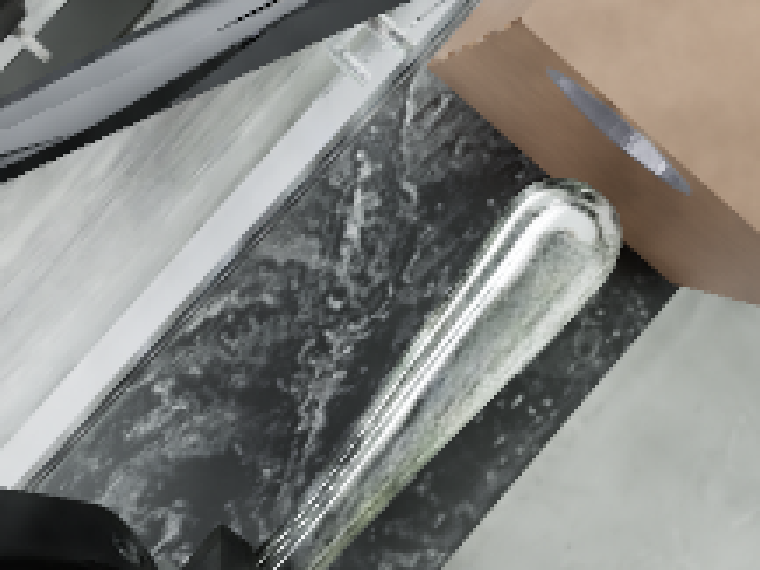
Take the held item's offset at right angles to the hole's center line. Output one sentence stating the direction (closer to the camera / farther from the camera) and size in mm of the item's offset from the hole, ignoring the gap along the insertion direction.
The item is 9.0 mm farther from the camera.

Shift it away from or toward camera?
Toward

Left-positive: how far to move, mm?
4.5 mm
